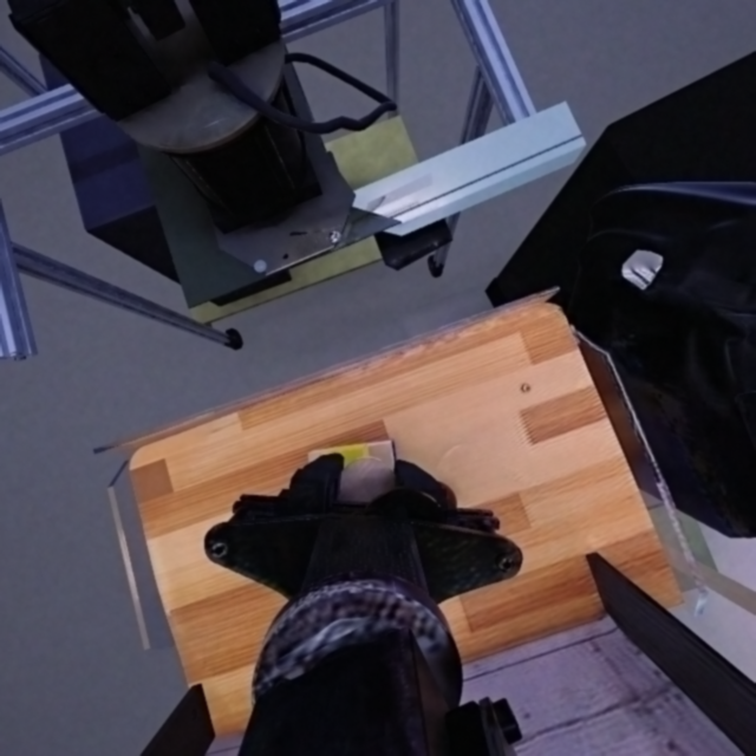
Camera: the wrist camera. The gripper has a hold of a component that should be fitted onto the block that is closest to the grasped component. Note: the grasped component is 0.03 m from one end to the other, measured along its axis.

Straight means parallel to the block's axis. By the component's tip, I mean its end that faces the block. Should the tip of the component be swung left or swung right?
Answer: It should be swung right.
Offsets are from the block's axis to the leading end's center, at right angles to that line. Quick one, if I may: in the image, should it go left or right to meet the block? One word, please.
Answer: left
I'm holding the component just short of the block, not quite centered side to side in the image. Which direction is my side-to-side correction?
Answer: Leftward.
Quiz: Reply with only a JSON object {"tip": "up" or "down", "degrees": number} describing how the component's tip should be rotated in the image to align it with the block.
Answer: {"tip": "up", "degrees": 6}
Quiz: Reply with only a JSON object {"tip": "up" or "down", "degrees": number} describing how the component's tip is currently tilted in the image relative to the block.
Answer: {"tip": "down", "degrees": 6}
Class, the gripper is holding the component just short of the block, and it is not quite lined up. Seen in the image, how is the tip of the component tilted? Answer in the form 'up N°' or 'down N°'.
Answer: down 6°
